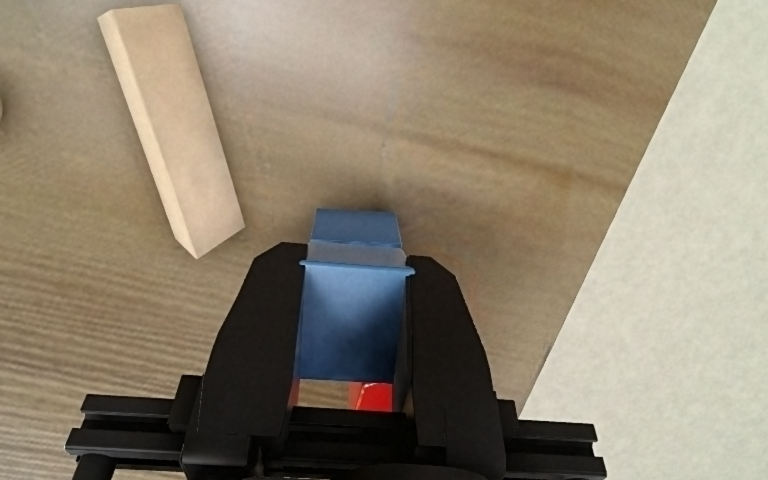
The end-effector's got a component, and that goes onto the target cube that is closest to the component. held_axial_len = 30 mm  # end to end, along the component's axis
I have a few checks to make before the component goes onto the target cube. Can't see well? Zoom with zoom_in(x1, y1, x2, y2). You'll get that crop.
zoom_in(260, 70, 540, 350)
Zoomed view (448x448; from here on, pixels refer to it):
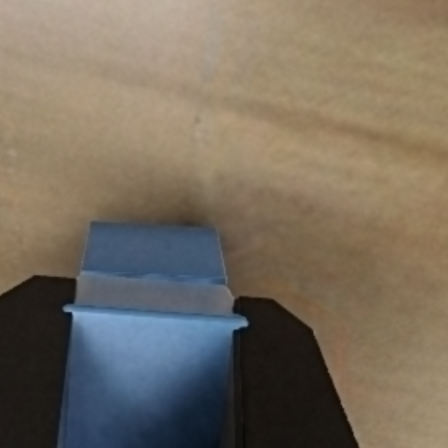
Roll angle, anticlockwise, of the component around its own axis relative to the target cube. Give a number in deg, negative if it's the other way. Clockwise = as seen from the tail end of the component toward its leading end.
-1.5
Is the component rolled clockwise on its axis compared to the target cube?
Yes
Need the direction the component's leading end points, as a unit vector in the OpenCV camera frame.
[-0.07, -0.15, 0.99]
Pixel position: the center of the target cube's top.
(150, 341)
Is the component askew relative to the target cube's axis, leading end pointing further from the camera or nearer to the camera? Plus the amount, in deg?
15.1 degrees further
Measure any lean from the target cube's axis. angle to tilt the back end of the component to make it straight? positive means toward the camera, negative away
-15.1°
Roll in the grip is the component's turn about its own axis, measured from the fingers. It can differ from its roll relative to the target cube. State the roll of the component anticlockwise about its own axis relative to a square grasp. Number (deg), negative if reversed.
0.2
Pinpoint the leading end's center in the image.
(147, 356)
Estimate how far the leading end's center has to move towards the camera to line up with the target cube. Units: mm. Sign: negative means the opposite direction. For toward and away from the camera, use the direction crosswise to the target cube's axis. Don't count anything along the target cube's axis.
-6.8
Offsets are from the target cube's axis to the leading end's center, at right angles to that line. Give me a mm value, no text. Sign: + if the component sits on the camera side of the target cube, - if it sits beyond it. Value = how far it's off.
6.8
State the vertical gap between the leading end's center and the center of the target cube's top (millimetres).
18.3
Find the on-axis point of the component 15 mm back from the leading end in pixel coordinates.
(147, 379)
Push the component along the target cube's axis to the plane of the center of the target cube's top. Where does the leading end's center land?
(147, 311)
